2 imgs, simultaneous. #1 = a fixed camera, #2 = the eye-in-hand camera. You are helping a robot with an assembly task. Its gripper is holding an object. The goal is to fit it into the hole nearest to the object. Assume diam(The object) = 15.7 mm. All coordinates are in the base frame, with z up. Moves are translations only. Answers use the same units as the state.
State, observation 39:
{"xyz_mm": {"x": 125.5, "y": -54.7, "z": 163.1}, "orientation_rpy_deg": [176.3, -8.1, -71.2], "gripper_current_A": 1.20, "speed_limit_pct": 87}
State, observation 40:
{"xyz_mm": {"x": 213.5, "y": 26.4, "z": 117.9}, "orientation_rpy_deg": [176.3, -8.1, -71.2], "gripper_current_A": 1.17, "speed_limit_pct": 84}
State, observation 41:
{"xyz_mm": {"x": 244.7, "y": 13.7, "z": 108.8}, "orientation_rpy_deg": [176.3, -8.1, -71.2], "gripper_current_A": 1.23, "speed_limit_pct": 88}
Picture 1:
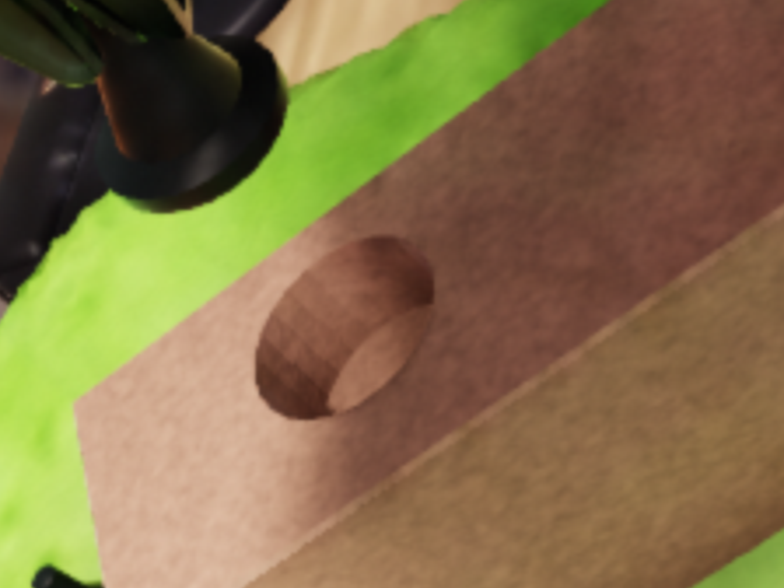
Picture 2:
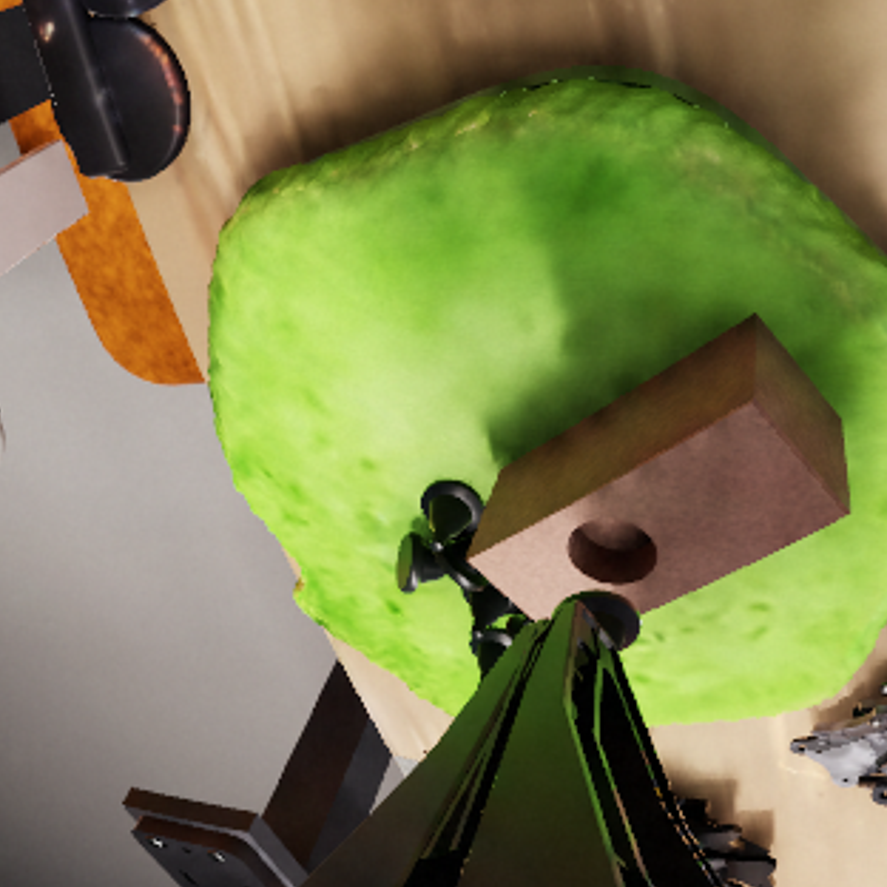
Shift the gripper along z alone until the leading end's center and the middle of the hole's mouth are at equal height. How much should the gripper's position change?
{"x": 0.0, "y": 0.0, "z": -20.7}
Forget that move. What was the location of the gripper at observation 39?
{"x": 125.5, "y": -54.7, "z": 163.1}
